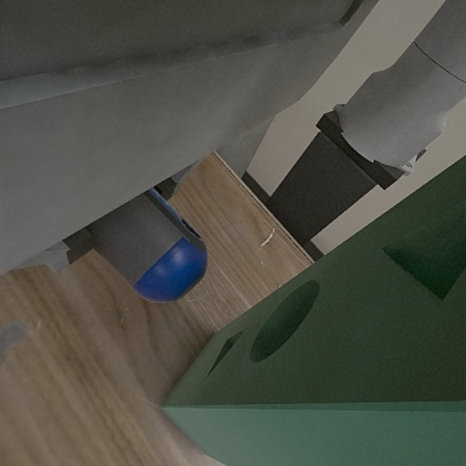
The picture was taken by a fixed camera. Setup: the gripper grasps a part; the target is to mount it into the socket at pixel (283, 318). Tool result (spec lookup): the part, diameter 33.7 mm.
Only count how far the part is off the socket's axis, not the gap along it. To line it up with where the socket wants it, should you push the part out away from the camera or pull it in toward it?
Pull in
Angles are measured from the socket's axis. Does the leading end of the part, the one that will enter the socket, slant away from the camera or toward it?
away
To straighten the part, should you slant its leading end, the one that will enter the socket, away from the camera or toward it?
toward
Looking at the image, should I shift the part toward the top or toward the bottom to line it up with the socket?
Shift it toward the top of the image.
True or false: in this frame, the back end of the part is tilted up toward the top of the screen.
True
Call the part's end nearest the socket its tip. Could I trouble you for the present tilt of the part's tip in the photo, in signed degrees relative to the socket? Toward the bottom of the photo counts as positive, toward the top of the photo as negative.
+3°
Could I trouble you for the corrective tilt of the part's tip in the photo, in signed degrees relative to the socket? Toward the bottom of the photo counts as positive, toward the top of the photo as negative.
-3°
